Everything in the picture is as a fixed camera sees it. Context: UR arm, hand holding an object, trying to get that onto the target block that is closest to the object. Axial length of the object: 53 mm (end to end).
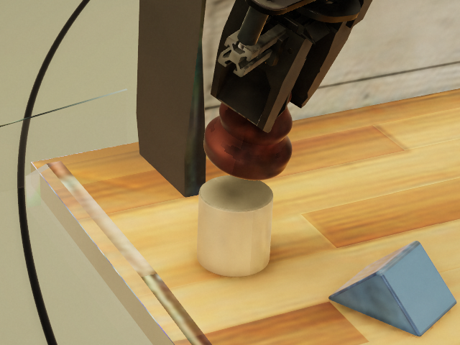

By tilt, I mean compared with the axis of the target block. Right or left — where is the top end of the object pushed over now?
It is pushed over to the right.

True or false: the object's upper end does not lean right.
false

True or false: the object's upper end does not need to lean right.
true

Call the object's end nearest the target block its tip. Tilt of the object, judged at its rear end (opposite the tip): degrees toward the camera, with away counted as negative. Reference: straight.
6.7°

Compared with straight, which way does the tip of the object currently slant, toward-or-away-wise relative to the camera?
Away from the camera

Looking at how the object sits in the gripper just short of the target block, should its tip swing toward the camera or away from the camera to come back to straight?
Its tip should swing 6.7° toward the camera.

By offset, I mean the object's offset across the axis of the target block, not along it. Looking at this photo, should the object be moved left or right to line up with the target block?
It should be moved left.
